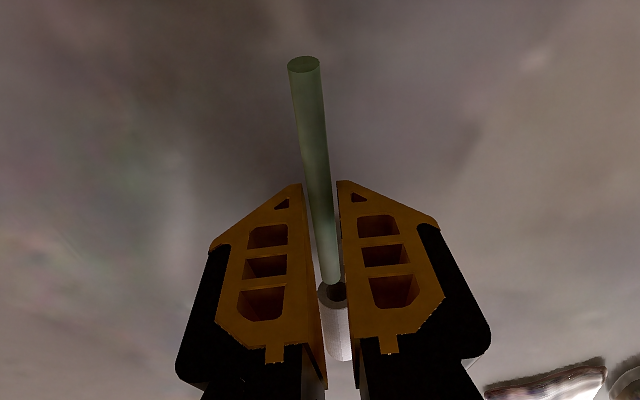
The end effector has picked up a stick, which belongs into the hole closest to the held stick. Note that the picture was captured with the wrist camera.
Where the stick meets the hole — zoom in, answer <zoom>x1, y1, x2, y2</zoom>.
<zoom>280, 220, 400, 340</zoom>
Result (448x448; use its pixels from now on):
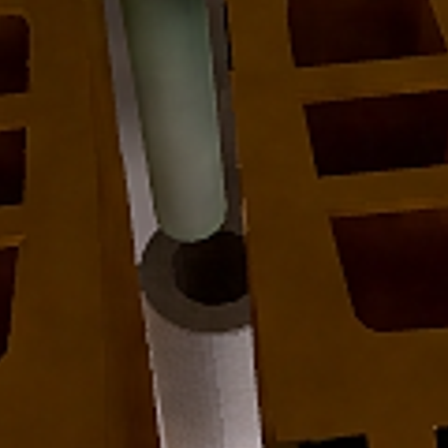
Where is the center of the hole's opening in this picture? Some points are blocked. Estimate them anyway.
[215, 266]
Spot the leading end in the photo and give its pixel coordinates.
[190, 210]
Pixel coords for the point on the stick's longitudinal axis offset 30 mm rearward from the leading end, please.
[168, 45]
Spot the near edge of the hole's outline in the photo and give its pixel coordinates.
[220, 305]
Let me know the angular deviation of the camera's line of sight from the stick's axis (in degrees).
31.8 degrees
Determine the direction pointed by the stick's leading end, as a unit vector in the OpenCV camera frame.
[0.09, 0.67, 0.74]
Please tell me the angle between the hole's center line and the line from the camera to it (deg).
35.6 degrees
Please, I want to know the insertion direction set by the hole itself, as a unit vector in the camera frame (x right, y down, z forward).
[0.10, 0.74, 0.66]
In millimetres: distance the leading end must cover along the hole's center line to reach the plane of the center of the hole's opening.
8.7 mm
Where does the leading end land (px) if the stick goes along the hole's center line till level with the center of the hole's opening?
[196, 256]
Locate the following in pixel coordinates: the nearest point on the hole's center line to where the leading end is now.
[210, 220]
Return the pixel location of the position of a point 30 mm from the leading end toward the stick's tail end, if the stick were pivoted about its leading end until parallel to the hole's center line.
[166, 21]
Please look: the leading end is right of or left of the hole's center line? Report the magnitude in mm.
left, 2.1 mm
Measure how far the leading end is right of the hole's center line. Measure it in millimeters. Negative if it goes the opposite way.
-2.1
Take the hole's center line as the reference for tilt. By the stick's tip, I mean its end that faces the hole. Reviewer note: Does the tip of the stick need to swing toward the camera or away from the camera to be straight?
The tip needs to swing 5.9° toward the camera.
